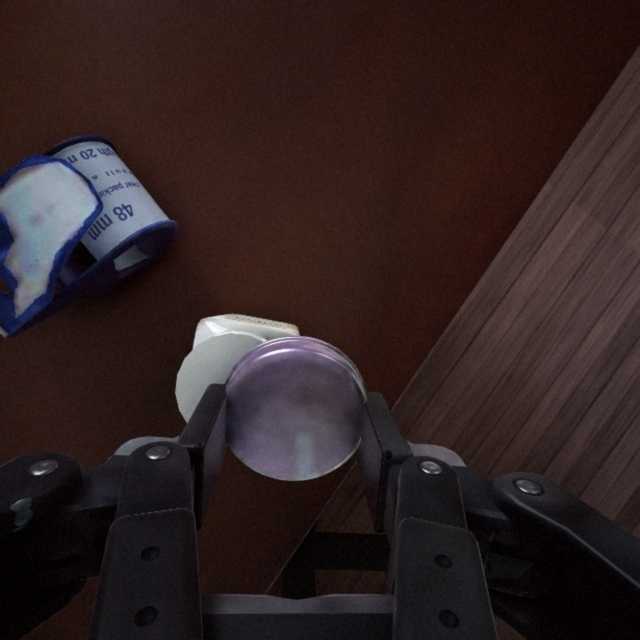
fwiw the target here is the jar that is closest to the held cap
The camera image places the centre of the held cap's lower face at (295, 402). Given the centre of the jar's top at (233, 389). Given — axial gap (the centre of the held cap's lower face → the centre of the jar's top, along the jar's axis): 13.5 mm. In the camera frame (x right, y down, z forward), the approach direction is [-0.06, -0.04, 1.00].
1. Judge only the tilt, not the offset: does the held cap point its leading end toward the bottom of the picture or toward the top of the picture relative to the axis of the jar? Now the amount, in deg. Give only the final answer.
13.0 degrees up
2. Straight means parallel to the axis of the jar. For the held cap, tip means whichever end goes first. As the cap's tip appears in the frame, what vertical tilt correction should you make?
Tip tilted down
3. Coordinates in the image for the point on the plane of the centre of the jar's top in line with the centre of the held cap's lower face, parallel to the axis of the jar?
(295, 393)
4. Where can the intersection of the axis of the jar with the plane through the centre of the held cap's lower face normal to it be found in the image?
(226, 398)
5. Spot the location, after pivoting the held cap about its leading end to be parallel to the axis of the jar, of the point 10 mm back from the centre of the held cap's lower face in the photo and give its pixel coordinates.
(295, 410)
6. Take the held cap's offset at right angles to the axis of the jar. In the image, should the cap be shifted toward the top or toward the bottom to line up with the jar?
Toward the top
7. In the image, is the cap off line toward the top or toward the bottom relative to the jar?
Toward the bottom
